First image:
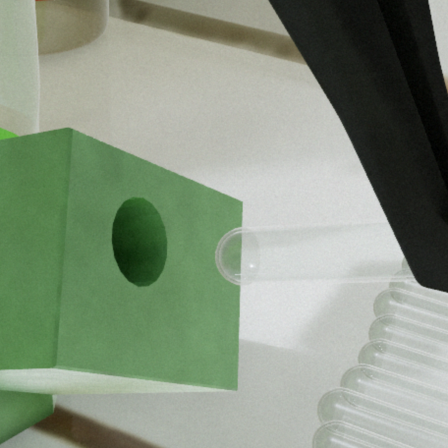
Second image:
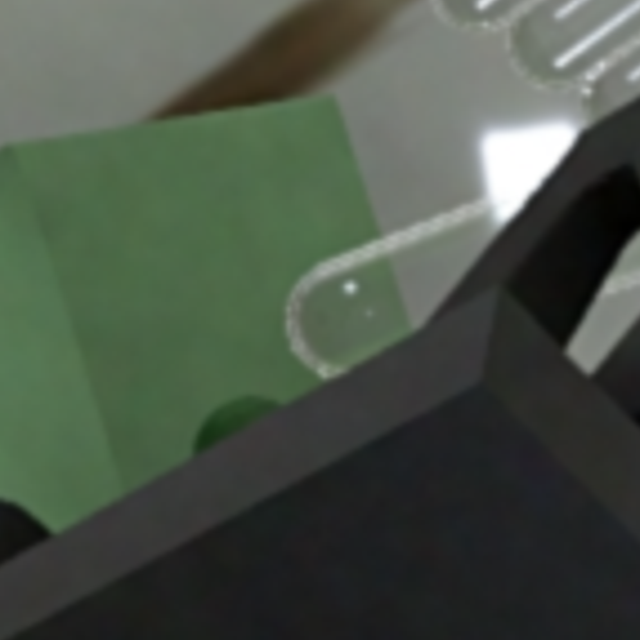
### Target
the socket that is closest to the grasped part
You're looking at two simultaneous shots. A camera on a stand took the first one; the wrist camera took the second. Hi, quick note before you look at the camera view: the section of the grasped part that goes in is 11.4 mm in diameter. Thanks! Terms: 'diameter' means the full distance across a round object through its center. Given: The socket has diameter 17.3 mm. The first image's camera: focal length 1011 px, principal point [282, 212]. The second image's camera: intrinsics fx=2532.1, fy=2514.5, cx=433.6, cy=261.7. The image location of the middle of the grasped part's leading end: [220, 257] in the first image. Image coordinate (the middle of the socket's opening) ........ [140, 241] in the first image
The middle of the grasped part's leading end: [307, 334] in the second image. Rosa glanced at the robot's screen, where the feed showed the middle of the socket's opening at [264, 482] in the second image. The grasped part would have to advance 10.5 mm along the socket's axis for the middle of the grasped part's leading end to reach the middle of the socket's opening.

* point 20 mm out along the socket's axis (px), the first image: [229, 232]
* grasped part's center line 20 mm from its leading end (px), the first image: [309, 253]
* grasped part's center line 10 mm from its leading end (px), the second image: [379, 307]
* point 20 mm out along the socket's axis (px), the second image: [398, 434]
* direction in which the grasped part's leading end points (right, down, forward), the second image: [-0.69, 0.27, 0.67]
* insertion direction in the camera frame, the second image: [-0.65, 0.28, 0.70]
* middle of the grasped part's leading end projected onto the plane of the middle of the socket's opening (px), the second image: [240, 362]
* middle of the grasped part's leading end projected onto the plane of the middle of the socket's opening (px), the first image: [176, 261]
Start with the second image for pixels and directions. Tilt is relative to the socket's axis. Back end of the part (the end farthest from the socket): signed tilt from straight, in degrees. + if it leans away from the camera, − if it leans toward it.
3°
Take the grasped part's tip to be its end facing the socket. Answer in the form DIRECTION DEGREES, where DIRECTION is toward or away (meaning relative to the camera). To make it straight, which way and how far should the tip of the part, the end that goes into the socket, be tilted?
away 3
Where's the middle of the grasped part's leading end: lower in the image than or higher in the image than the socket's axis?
higher
